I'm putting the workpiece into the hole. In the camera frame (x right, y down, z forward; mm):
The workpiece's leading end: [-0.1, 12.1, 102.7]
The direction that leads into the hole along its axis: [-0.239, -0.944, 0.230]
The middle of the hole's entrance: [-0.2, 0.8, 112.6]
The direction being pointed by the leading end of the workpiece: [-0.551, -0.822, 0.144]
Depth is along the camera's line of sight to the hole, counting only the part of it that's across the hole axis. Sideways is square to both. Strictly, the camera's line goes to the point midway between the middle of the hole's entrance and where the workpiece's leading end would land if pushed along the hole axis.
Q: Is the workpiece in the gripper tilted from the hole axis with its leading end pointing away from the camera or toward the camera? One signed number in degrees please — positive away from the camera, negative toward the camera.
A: -4
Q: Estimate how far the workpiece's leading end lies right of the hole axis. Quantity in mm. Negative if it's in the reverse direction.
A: -3
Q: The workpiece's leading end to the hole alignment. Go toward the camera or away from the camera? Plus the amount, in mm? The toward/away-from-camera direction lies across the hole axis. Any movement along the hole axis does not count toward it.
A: 7 mm away
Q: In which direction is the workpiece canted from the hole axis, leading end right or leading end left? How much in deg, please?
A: 20 deg left
